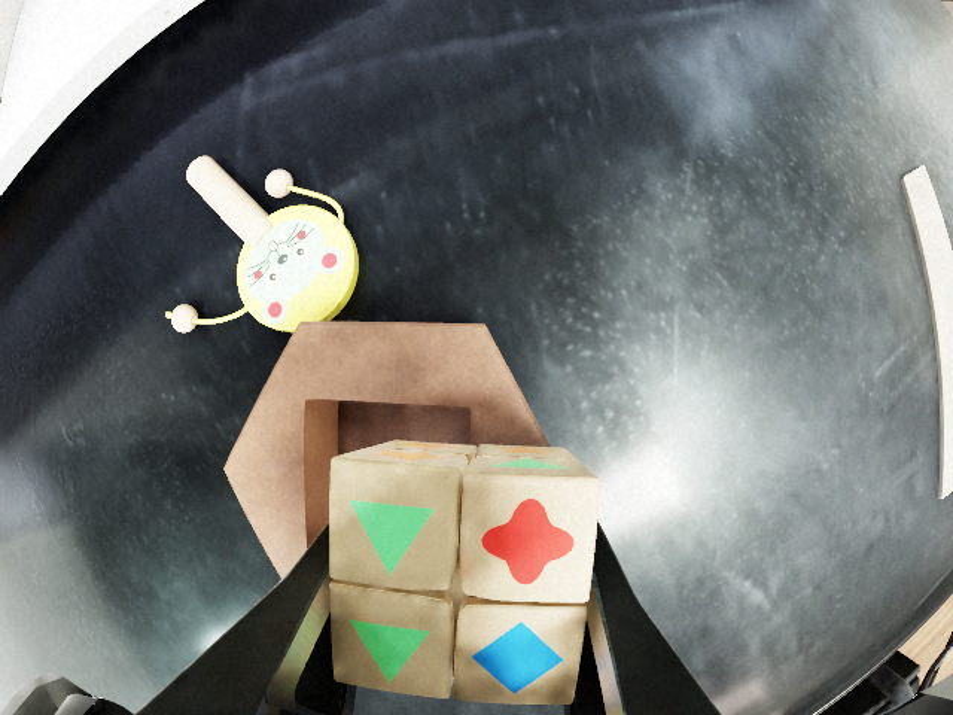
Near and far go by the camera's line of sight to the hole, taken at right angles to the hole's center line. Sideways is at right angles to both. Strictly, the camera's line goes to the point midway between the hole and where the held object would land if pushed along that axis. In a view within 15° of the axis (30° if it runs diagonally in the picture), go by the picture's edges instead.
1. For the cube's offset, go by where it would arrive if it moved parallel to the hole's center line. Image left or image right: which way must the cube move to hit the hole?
Image left

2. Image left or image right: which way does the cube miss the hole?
Image right

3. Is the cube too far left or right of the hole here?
right

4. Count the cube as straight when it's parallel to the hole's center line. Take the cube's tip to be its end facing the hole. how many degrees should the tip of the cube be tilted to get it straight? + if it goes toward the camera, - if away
+2.1°
